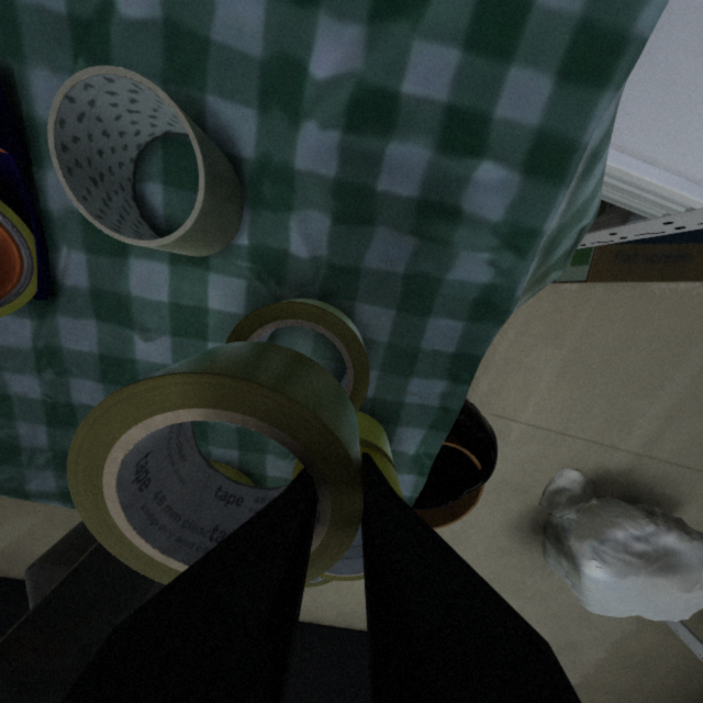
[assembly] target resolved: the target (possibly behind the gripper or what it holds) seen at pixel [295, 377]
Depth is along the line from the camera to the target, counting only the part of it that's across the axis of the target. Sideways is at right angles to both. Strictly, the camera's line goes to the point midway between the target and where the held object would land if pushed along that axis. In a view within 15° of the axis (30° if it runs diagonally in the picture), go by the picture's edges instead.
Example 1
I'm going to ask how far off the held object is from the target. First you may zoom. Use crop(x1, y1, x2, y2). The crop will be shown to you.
crop(100, 230, 450, 580)
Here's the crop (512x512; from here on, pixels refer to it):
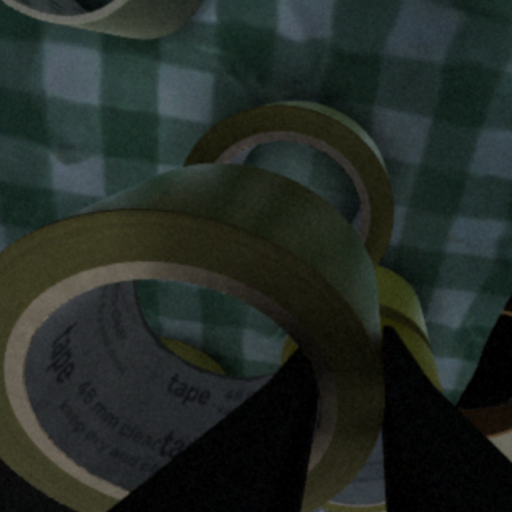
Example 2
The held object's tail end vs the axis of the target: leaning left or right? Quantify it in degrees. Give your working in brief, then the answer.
Leading end at [237, 298]
30 mm back along its center line: [200, 362]
If it were straight, that would be at [200, 362]
The difference has a component of 0.6 px right
At about 3.37 px/mm, that's 0.6 / 3.37 = 0.2 mm
Its tail end leans asin(0.2 / 30) = 0° that way
Answer: 0 degrees
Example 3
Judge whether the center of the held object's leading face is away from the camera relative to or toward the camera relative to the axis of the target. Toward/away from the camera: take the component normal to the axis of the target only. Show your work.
Leading end at [237, 298], target at [286, 215]
Gap along the axis ≈ 45.1 mm
Pushed straight on, it lands at [270, 243]
Its miss has a component of 32.7 px away from the camera
Scale that way ≈ 1.75 px/mm
Offset = 32.7 / 1.75 = 18.7 mm
Answer: away
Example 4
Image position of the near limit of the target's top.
[341, 122]
